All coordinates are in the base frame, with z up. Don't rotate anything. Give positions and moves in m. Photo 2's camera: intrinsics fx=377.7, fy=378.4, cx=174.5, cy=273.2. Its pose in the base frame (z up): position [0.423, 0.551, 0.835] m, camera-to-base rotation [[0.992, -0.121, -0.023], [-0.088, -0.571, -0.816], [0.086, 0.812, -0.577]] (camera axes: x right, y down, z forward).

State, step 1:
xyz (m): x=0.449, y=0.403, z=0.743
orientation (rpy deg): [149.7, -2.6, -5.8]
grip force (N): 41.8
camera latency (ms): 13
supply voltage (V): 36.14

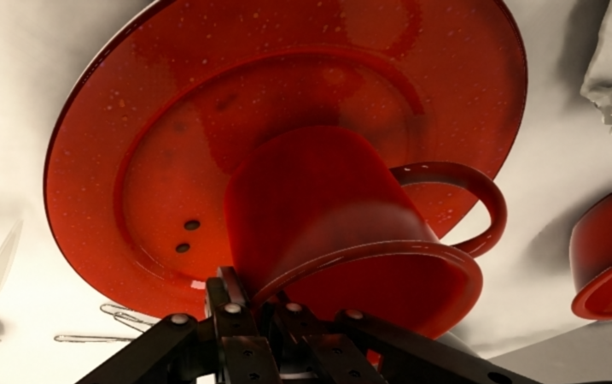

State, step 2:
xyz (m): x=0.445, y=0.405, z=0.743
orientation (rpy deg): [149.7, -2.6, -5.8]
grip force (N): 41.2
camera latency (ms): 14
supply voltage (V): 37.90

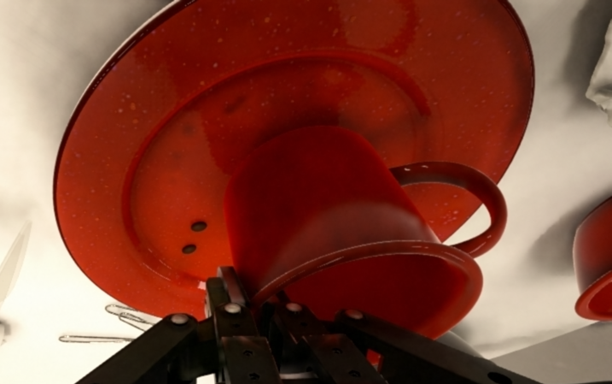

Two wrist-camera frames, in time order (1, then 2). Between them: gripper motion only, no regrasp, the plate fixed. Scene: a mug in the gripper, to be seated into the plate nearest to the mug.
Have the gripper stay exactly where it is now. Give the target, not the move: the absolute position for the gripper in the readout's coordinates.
x=0.445, y=0.405, z=0.743
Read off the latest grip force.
41.2 N
